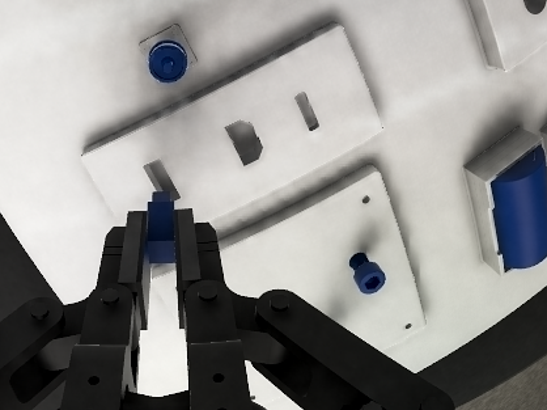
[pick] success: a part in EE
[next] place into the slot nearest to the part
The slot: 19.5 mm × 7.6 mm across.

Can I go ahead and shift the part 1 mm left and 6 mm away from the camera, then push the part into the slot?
No. That move goes the wrong way. Swing the part's back end 5 deg towards the camera, pivoting on its leading end. Turn it 25 deg counterclockwise, as seen from its back end. Move the part 1 mm left and 6 mm towards the camera. Then guide it straight in.
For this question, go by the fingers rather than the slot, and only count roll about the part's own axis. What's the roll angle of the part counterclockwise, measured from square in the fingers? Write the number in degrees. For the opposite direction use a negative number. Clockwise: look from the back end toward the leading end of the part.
-1
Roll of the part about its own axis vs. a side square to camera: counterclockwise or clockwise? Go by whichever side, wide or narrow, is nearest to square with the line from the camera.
counterclockwise
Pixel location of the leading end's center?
(162, 211)
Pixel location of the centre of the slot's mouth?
(162, 182)
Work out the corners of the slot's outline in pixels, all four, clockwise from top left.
(142, 166), (159, 158), (181, 197), (164, 205)
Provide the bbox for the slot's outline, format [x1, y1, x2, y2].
[142, 158, 181, 205]
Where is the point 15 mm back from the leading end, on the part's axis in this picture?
(161, 234)
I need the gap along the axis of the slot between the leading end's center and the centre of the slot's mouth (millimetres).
15
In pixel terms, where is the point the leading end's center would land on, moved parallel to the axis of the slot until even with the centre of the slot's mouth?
(162, 195)
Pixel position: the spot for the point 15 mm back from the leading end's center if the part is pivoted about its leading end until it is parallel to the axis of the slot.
(161, 231)
